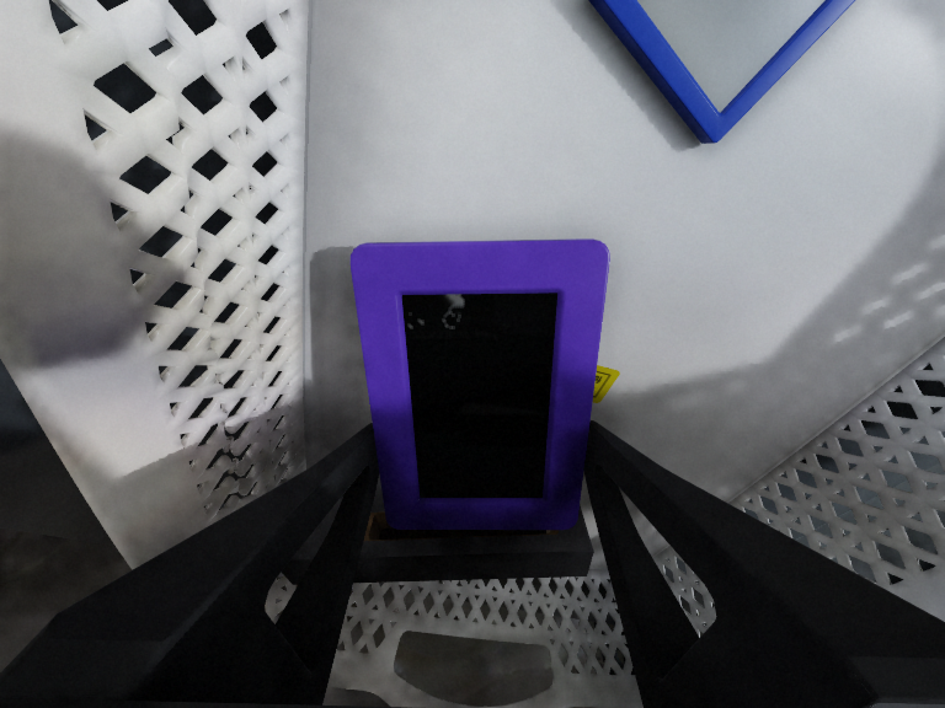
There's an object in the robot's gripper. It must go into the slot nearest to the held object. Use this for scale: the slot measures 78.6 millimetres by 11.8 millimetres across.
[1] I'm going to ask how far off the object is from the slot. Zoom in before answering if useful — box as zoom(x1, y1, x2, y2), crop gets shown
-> zoom(150, 100, 670, 620)
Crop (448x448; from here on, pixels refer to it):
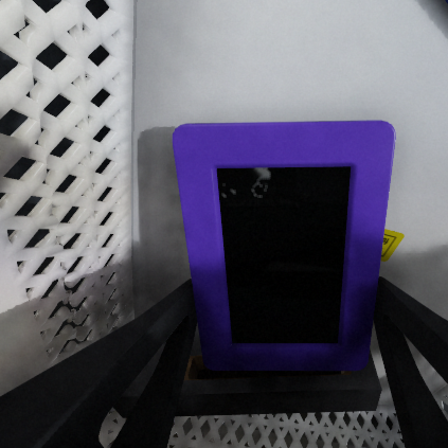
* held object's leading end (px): (285, 365)
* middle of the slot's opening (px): (265, 364)
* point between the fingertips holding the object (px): (284, 289)
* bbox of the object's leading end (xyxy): [207, 359, 363, 372]
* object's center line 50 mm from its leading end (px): (284, 270)
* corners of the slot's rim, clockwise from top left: (193, 356), (340, 350), (345, 374), (186, 379)
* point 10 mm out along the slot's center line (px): (263, 353)
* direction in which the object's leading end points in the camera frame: [0.02, 0.94, 0.33]
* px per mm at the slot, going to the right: 2.0
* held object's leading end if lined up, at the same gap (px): (263, 351)
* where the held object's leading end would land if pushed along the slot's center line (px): (286, 379)
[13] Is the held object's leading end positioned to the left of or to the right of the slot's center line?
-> right
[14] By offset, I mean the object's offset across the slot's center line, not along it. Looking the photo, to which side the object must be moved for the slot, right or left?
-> Left
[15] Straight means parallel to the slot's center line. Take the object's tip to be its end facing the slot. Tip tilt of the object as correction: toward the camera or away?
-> As correction, the tip should be tilted 13° away from the camera.
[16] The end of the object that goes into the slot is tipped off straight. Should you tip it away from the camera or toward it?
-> away
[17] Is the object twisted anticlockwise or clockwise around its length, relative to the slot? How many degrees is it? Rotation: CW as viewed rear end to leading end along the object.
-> 0 deg
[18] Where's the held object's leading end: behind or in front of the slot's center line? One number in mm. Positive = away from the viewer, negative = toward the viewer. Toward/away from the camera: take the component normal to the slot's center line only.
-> -8.9
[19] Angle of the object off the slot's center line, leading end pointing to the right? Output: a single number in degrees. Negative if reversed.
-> -5
